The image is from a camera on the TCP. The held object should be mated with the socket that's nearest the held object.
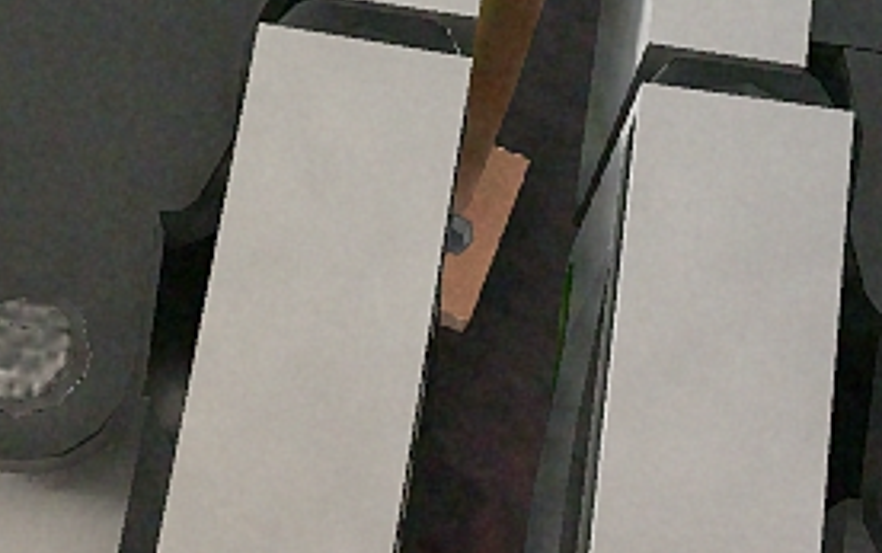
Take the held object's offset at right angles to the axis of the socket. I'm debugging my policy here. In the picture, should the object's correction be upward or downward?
Downward
